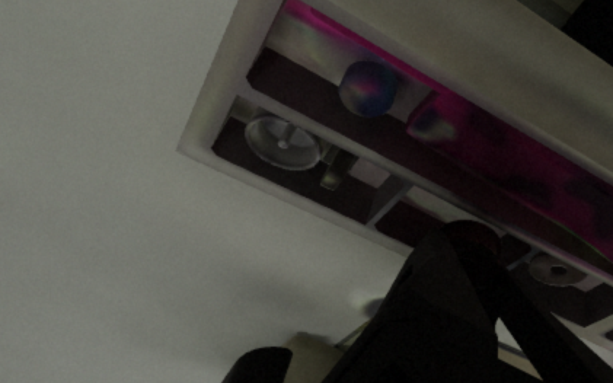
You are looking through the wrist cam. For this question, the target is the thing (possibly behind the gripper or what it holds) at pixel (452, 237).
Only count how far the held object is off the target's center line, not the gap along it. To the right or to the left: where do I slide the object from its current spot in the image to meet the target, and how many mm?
To the left, 5.0 mm

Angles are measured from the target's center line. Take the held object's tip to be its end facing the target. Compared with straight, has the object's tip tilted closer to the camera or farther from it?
Farther from the camera.

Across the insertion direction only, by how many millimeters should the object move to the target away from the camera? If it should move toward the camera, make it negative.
+5.9 mm

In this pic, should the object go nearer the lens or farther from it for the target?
Farther
